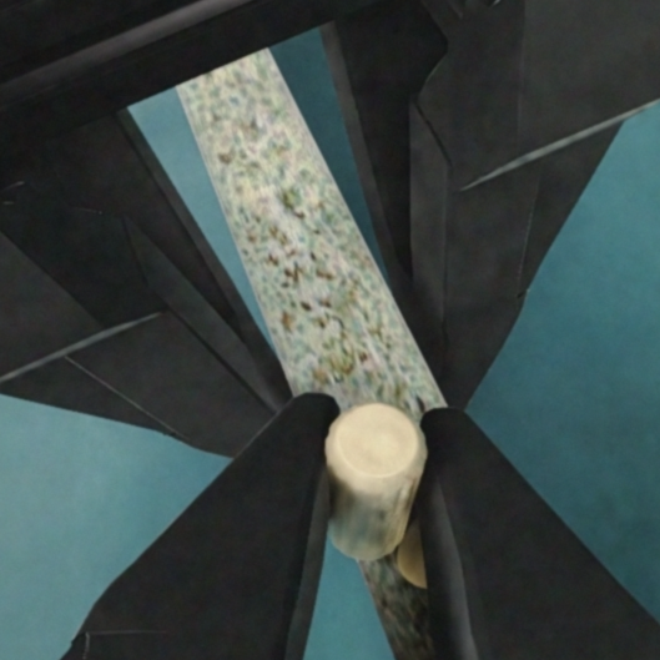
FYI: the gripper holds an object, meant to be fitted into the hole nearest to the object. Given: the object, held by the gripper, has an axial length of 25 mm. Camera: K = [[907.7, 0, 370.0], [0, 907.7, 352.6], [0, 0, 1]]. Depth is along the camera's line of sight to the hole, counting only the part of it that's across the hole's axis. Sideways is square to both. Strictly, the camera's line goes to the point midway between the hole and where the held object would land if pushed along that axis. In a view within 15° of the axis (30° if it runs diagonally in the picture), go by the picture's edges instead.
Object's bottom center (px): x=364, y=526
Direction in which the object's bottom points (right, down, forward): [-0.05, 0.44, 0.89]
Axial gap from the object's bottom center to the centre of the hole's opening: 3.8 mm
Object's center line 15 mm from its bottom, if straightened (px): x=329, y=462
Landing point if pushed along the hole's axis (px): x=371, y=540

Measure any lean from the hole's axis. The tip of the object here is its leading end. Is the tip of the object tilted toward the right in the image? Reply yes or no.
no

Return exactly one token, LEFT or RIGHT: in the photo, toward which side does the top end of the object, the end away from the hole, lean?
RIGHT

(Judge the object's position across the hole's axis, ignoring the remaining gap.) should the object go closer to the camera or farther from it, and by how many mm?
closer to the camera, 3.7 mm

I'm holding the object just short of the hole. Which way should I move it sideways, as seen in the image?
Right.

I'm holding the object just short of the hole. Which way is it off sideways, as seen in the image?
Left.

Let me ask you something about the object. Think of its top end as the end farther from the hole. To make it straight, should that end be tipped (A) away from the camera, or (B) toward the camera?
A
